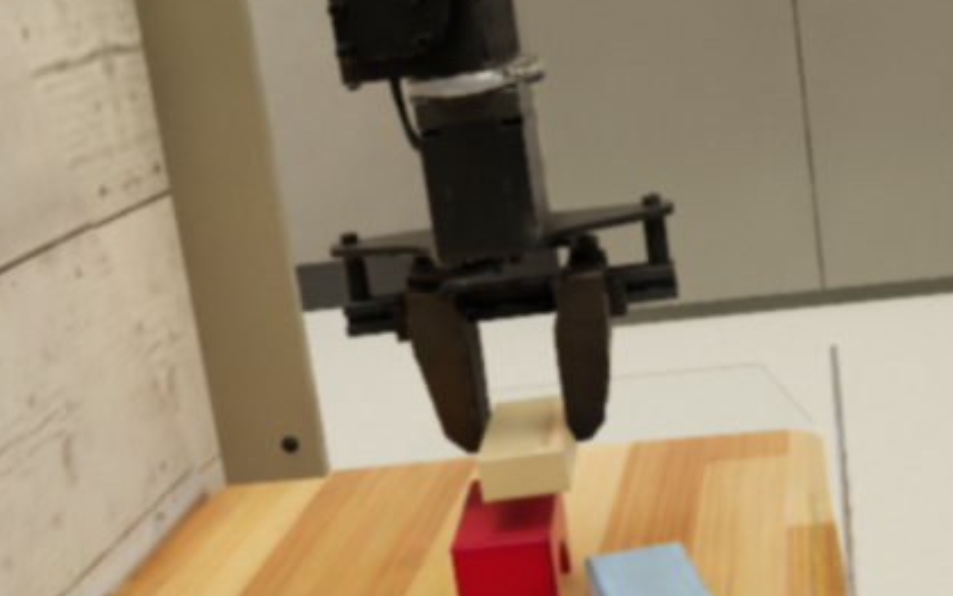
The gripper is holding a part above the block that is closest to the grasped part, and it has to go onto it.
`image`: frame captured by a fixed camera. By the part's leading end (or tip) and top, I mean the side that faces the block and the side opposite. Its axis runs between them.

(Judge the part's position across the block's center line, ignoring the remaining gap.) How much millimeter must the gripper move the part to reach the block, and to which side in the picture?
9.8 mm to the left
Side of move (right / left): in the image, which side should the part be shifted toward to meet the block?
Left
